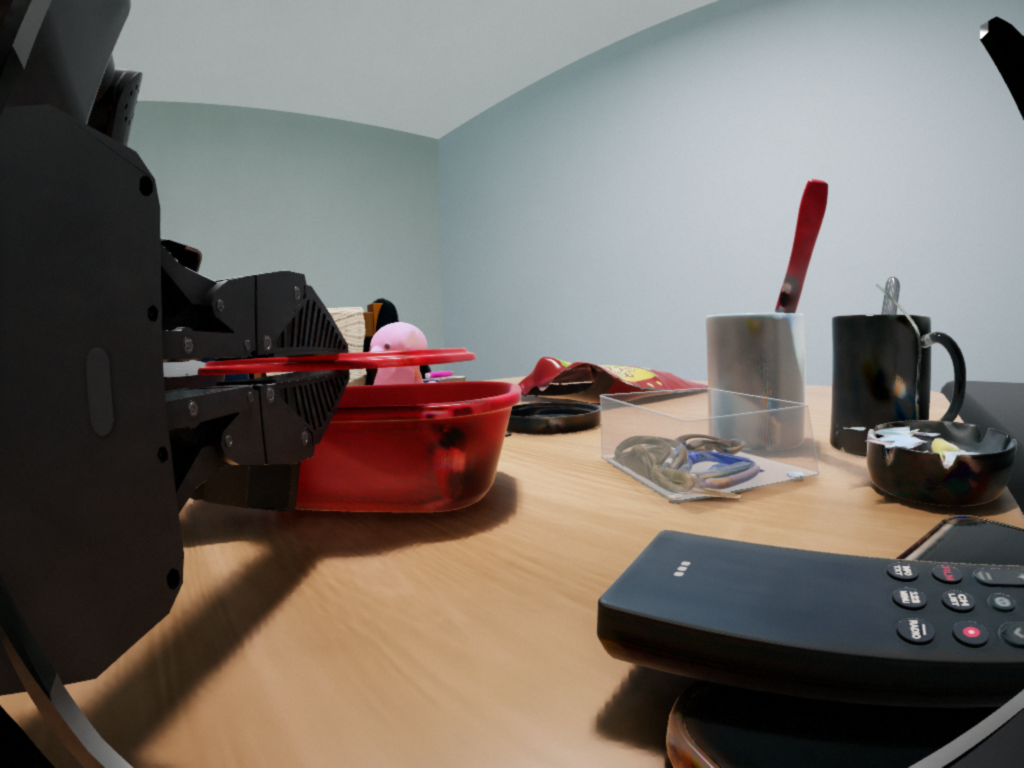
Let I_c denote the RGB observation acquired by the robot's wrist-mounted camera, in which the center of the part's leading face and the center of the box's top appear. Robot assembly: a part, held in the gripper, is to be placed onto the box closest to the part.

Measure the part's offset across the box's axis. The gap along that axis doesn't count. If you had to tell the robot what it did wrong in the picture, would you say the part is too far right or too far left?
I'd say it's too far left.
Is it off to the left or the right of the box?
left
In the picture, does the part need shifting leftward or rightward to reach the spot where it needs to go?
It needs shifting rightward.
